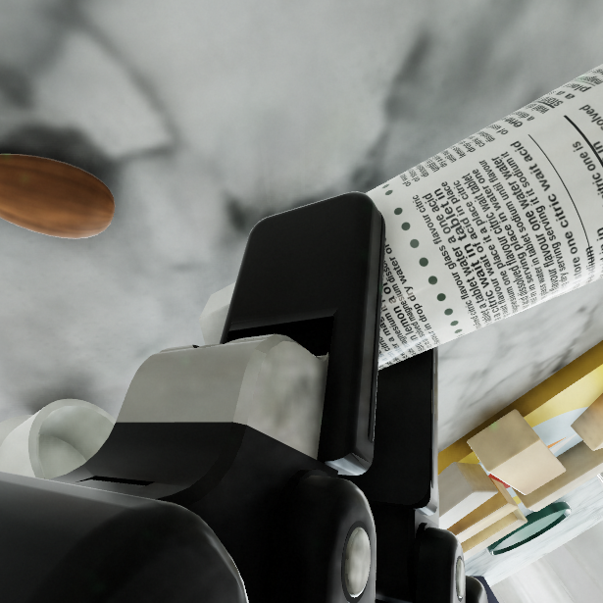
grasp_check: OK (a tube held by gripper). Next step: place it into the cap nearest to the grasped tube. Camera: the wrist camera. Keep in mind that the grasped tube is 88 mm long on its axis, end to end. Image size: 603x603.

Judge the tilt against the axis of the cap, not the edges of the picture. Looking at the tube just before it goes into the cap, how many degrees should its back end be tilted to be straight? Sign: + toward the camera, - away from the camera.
-10°
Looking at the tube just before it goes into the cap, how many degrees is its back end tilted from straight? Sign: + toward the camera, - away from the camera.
+10°
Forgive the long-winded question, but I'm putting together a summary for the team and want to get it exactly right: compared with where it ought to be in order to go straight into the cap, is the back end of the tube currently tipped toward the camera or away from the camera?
Toward
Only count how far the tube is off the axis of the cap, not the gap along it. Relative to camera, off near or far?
Near
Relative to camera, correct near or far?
Far
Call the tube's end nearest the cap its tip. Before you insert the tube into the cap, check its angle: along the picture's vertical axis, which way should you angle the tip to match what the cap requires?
Down
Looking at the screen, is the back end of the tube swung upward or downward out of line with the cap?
downward
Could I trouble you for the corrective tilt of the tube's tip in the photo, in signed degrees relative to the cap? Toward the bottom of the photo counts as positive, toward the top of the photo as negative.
+10°
